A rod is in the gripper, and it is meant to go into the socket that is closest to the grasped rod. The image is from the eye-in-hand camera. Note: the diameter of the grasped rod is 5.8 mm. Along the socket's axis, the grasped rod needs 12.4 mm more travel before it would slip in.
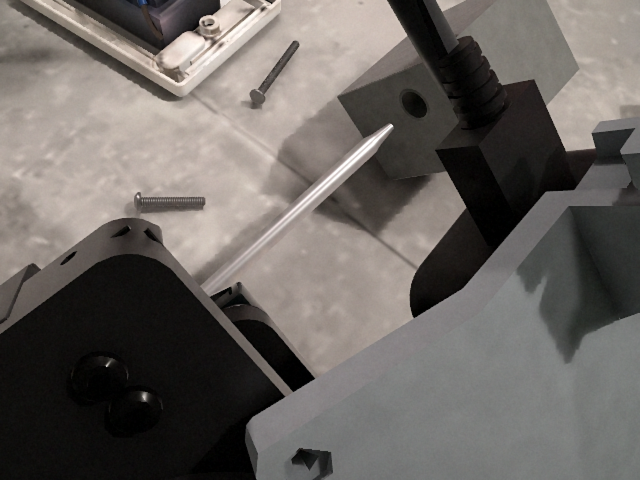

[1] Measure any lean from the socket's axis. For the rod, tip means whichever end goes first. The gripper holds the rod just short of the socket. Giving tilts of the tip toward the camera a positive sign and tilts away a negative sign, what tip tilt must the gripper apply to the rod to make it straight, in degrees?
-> -8°
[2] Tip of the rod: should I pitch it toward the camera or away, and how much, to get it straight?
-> Away, 8°
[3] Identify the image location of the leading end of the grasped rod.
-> [390, 126]
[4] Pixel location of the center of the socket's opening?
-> [414, 104]
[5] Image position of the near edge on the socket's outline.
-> [421, 97]
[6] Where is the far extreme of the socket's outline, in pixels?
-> [407, 111]
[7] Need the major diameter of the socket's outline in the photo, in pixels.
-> 31 px
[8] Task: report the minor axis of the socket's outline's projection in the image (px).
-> 20 px
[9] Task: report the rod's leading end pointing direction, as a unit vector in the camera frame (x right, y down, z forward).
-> [0.70, -0.66, 0.27]
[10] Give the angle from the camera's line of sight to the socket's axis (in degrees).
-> 51 degrees
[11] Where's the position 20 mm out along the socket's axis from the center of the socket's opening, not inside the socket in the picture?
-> [376, 140]
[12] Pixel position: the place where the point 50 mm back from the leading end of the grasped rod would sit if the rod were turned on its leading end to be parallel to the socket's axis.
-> [284, 227]
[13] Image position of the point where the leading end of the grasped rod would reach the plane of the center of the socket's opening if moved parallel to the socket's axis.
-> [414, 104]
